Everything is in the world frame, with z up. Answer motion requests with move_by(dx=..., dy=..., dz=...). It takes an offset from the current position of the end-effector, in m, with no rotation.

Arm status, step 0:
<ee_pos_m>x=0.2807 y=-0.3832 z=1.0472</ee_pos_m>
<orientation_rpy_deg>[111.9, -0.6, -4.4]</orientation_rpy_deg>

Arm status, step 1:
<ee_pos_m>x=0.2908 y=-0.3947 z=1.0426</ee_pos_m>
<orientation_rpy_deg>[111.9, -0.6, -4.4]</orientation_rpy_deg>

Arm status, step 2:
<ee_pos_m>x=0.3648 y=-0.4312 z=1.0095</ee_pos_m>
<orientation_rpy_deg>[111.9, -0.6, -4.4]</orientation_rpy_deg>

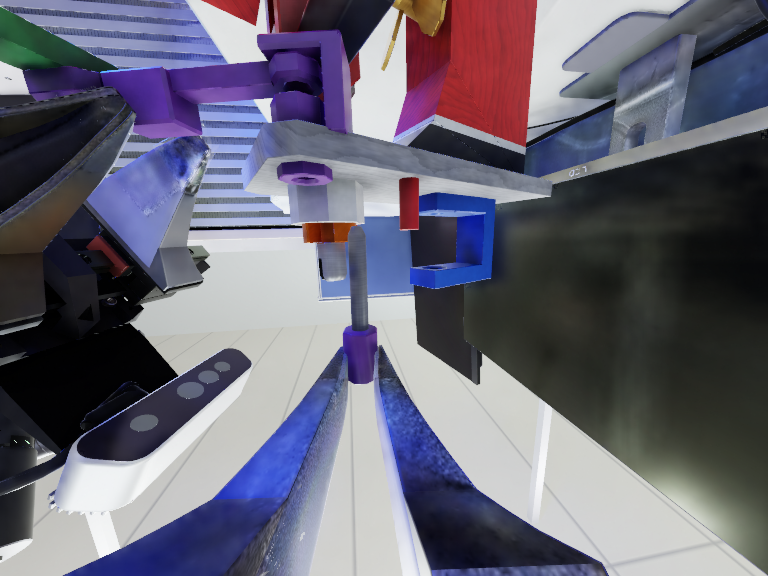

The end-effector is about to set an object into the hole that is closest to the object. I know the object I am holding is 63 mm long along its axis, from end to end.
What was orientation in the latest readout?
[111.9, -0.6, -4.4]
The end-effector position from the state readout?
x=0.3648 y=-0.4312 z=1.0095
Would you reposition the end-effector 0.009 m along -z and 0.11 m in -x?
move_by(dx=-0.1100, dy=0.0000, dz=-0.0090)
